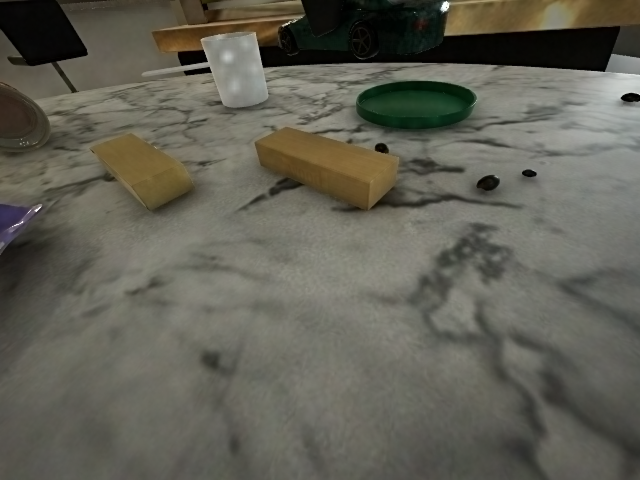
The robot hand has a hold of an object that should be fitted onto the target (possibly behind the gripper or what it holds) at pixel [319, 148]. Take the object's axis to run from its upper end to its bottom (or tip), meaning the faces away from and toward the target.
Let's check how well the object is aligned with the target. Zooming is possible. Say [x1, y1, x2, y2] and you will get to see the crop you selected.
[140, 0, 450, 310]
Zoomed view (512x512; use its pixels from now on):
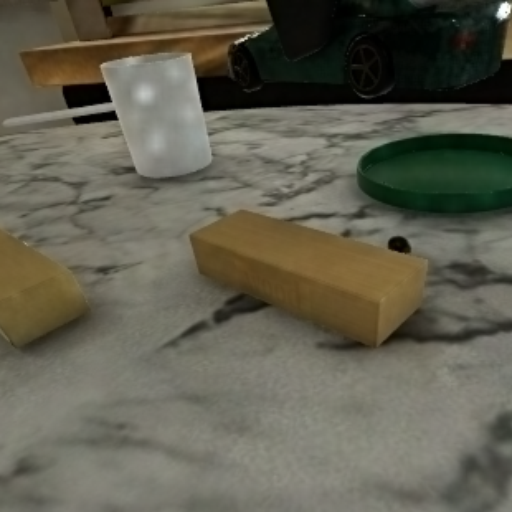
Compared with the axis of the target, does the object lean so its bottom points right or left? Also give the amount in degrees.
Right, 1.0°
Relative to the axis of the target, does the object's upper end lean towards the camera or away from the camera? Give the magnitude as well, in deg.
Towards, 0.2°
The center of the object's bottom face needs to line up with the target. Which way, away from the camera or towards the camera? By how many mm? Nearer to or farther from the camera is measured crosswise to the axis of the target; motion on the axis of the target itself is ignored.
Towards, 11.9 mm
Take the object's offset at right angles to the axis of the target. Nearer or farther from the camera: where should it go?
nearer
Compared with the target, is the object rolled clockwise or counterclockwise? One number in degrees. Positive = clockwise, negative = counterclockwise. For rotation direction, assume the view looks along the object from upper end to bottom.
6.4
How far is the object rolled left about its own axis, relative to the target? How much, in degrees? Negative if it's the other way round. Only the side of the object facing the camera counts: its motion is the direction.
6.4
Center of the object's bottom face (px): (331, 84)
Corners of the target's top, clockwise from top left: (186, 234), (241, 207), (431, 259), (379, 303)
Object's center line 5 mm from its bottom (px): (330, 59)
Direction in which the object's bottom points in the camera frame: [0.10, 0.69, 0.72]
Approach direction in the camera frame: [0.08, 0.69, 0.72]
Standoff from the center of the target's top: 36.2 mm
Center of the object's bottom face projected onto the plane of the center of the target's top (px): (333, 226)
